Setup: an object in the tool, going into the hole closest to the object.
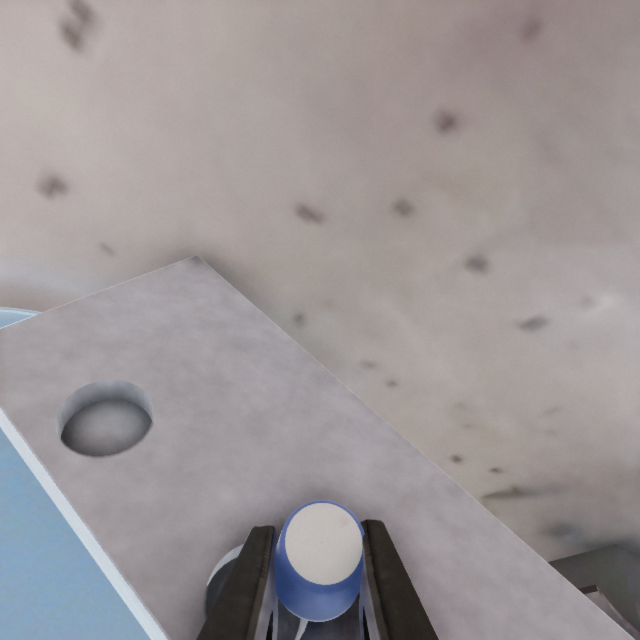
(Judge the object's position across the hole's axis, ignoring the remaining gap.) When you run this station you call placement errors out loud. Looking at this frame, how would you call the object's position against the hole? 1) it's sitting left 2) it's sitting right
2
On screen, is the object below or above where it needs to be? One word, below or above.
above
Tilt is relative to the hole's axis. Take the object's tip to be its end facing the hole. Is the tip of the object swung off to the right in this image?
Yes.
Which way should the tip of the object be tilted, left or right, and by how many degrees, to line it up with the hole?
Left, 10 degrees
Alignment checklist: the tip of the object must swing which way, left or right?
left
